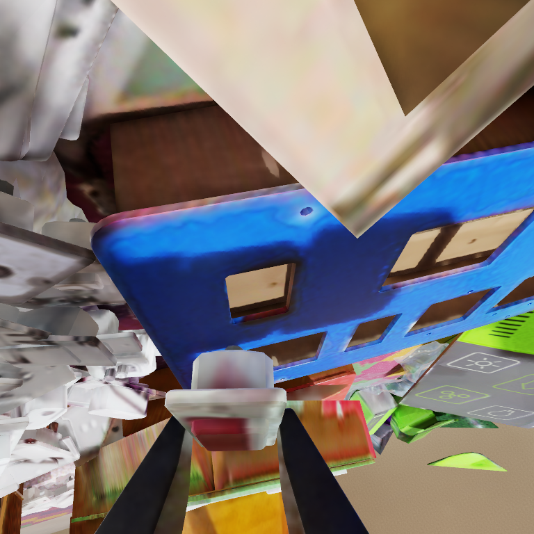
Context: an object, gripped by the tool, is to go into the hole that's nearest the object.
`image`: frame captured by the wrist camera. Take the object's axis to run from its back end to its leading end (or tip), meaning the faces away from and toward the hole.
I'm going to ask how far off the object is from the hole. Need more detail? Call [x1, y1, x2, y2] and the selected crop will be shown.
[60, 170, 380, 490]
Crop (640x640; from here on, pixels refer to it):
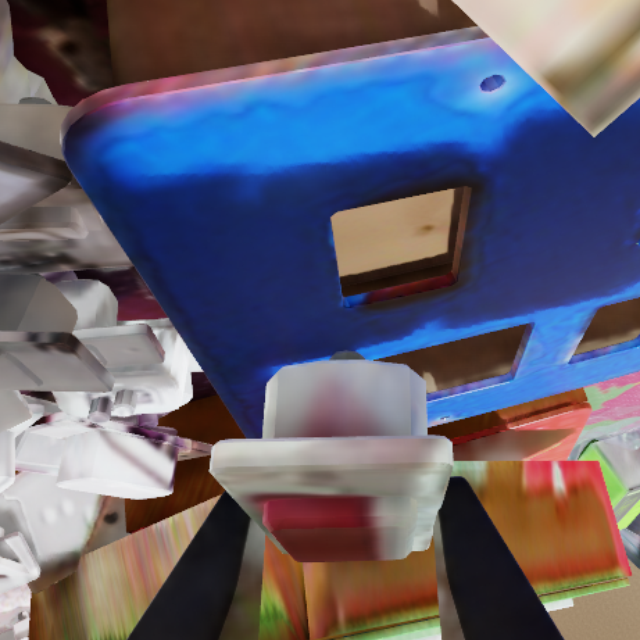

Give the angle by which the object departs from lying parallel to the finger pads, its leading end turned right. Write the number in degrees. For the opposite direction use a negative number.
+1
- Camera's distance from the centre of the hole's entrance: 11.7 cm

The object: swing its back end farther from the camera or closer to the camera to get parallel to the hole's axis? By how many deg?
Farther, 2°

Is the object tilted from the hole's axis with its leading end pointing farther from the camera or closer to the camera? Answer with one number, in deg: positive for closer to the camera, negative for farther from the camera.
-2
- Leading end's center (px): (349, 373)

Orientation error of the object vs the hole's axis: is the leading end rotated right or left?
Right
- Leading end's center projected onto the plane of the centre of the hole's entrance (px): (325, 262)
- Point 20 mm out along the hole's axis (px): (435, 375)
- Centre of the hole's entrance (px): (400, 252)
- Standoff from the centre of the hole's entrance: 18 mm

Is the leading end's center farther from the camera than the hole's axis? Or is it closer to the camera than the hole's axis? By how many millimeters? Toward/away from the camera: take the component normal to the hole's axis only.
Closer, 3 mm

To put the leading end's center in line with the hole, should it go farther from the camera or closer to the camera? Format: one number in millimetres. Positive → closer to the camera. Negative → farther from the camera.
-3
